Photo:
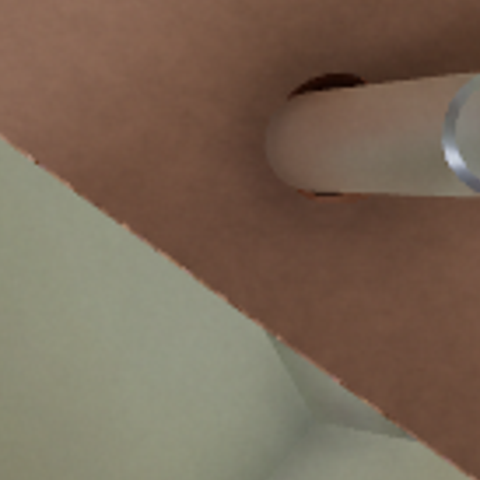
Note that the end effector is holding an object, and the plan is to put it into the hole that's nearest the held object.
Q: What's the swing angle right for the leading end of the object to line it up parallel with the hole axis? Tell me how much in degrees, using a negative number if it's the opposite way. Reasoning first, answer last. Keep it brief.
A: Leading end at [313, 141]
30 mm back along its center line: [416, 137]
If it were straight, that would be at [337, 161]
The difference has a component of 79.6 px right
At about 14.1 px/mm, that's 79.6 / 14.1 = 5.6 mm
Its back end leans asin(5.6 / 30) = 11° that way, so its leading end points left
=> +11

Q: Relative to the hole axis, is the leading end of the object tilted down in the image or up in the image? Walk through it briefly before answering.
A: Leading end at [313, 141]
30 mm back along its center line: [416, 137]
If it were straight, that would be at [337, 161]
The difference has a component of 22.6 px up in the image
At about 14.06 px/mm, that's 22.6 / 14.06 = 1.6 mm
Its back end leans asin(1.6 / 30) = 3° that way, so its leading end points down in the image
=> Down

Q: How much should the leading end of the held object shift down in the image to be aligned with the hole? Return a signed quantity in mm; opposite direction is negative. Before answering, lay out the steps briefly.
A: Leading end at [313, 141], hole at [338, 139]
Gap along the axis ≈ 1.1 mm
Pushed straight in, it lands at [312, 141]
Its miss has a component of 1.8 px down in the image
Scale that way ≈ 11.92 px/mm
Offset = 1.8 / 11.92 = 0.2 mm
=> -0.2

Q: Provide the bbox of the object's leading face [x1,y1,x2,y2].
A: [264, 92, 361, 190]

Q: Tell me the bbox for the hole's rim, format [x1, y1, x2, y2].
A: [271, 73, 404, 204]

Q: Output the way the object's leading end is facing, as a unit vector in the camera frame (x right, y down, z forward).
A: [-0.40, 0.10, 0.91]
